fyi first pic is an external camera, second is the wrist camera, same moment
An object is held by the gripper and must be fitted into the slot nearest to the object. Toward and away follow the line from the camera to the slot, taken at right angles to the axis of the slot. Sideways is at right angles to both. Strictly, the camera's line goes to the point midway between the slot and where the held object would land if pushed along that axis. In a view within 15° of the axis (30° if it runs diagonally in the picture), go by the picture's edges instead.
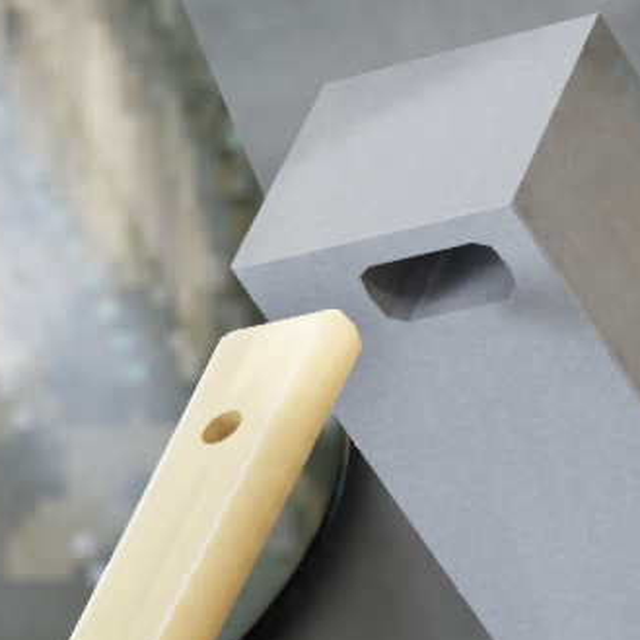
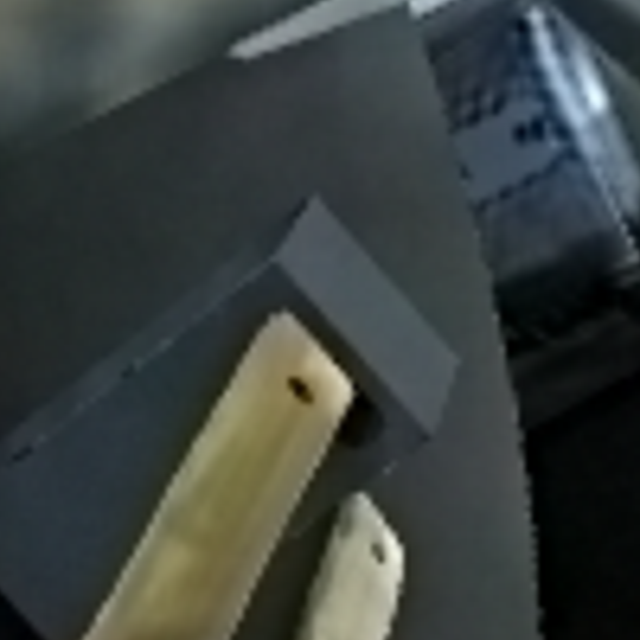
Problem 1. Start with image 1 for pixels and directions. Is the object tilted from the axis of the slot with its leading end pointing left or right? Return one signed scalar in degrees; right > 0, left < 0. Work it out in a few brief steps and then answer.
Leading end at (295, 334)
50 mm back along its center line: (144, 629)
If it were straight, that would be at (148, 631)
The difference has a component of 4.5 px left
At about 8.89 px/mm, that's 4.5 / 8.89 = 0.5 mm
Its rear end leans asin(0.5 / 50) = 1° that way, so its leading end points right
Final answer: 1
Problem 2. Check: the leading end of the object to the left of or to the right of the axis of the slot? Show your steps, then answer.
Leading end at (295, 334), slot at (439, 282)
Gap along the axis ≈ 14.0 mm
Pushed straight in, it lands at (333, 257)
Its miss has a component of 106.0 px left
Scale that way ≈ 8.24 px/mm
Offset = 106.0 / 8.24 = 12.9 mm
Final answer: left
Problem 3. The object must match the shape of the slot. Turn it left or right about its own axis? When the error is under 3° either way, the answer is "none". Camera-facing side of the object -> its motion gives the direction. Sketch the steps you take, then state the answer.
Across its leading end, its midline runs from (281, 314) to (309, 353)
Matched to the slot, that would run from (282, 314) to (309, 353)
So it's rolled about 0°
Final answer: none
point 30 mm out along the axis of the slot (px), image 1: (359, 452)
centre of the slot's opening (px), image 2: (335, 399)
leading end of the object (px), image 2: (308, 357)
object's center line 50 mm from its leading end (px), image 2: (244, 479)
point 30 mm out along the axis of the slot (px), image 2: (302, 470)
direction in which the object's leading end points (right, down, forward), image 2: [0.25, -0.18, 0.95]
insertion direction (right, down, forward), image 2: [0.25, -0.19, 0.95]
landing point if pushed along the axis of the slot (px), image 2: (324, 327)
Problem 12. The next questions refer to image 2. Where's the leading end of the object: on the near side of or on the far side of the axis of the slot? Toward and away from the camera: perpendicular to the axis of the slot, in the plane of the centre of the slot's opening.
near side
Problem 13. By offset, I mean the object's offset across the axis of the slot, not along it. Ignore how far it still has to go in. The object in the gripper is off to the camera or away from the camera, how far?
To the camera, 11.3 mm.
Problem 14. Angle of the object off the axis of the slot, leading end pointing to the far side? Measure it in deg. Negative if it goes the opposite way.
1
